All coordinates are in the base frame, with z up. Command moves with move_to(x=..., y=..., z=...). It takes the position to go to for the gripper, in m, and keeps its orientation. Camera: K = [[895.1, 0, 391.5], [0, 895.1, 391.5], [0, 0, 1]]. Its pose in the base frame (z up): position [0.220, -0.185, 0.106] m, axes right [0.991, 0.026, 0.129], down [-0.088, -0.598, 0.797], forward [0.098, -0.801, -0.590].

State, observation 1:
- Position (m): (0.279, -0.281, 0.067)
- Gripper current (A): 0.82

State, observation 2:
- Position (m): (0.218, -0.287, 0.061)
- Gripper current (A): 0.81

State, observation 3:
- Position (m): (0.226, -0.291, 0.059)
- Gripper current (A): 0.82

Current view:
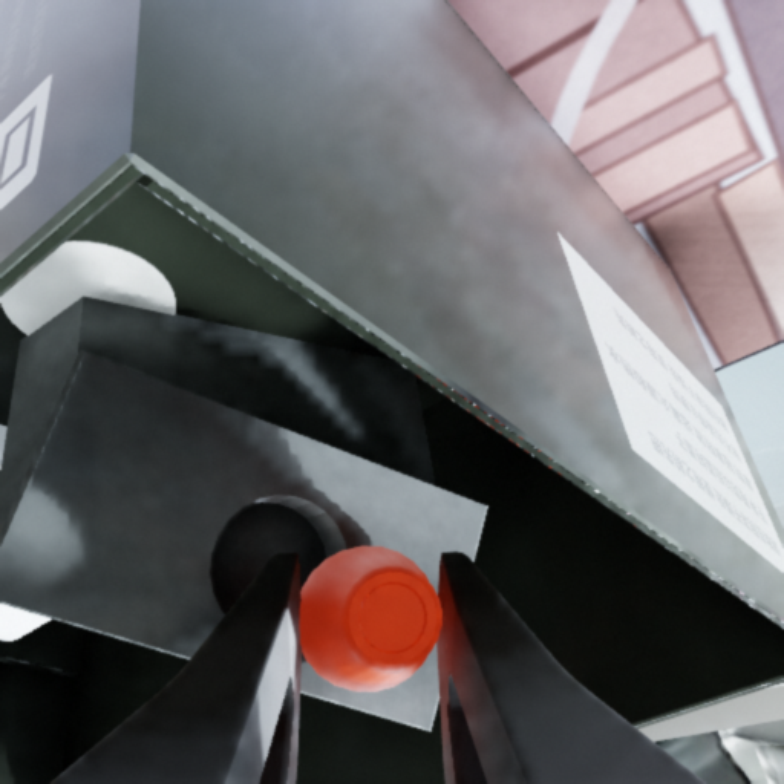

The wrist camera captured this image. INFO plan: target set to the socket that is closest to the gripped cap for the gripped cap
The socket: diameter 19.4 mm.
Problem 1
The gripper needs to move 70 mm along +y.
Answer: move_to(x=0.226, y=-0.221, z=0.059)

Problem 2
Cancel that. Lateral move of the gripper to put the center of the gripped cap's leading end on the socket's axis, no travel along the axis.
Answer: move_to(x=0.217, y=-0.285, z=0.053)

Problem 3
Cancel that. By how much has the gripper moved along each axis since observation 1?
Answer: (-0.053, -0.010, -0.008)
